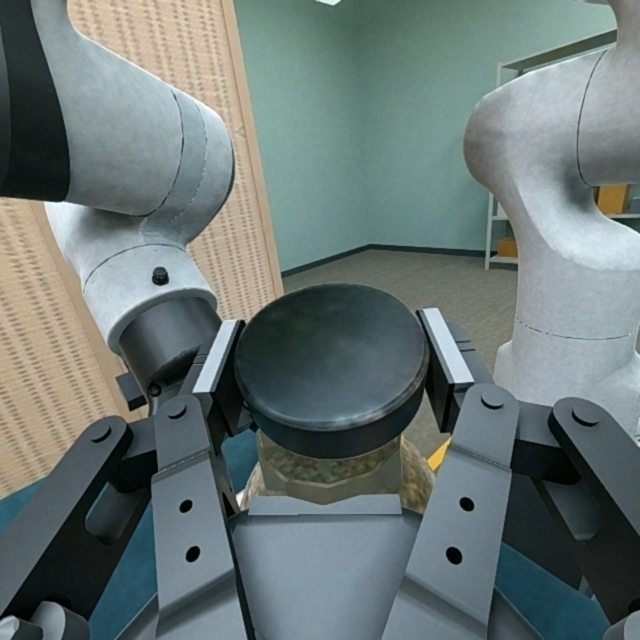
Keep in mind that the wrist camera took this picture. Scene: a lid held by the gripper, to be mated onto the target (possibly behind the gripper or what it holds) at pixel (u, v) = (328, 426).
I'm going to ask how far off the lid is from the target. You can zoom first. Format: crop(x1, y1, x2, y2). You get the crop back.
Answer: crop(220, 290, 490, 560)
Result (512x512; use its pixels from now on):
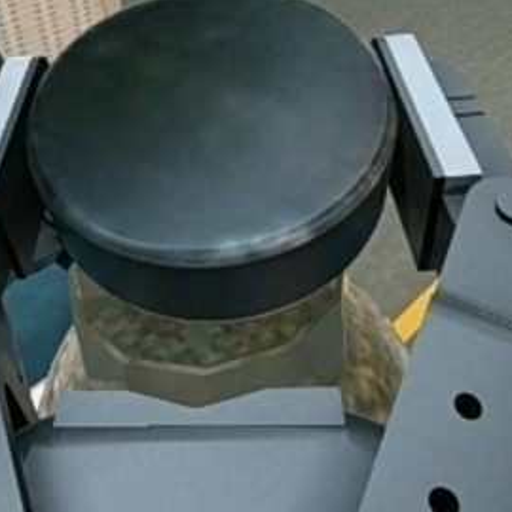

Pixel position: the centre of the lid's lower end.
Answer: x=215, y=163

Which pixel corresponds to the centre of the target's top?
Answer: x=204, y=258

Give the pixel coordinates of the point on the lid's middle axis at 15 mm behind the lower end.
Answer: x=208, y=113

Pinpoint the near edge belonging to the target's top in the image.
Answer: x=217, y=374

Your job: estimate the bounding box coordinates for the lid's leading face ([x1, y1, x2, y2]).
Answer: [52, 52, 385, 325]

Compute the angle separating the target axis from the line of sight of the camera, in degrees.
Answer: 50

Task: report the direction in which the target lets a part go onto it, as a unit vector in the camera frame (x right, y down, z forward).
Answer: [0.12, 0.92, 0.38]

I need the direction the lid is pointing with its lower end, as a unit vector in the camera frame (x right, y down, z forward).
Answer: [0.11, 0.73, 0.67]

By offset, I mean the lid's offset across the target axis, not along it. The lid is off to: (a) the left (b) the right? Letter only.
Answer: b

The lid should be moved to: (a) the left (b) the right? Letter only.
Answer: a

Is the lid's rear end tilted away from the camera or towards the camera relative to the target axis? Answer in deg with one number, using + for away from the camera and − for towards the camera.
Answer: -20

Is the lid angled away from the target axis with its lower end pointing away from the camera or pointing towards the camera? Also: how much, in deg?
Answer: 20° away

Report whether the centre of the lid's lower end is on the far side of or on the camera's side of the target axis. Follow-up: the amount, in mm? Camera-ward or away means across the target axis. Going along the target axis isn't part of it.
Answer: 0.7 mm to the far side

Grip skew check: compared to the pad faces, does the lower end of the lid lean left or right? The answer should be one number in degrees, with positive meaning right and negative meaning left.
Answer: 0
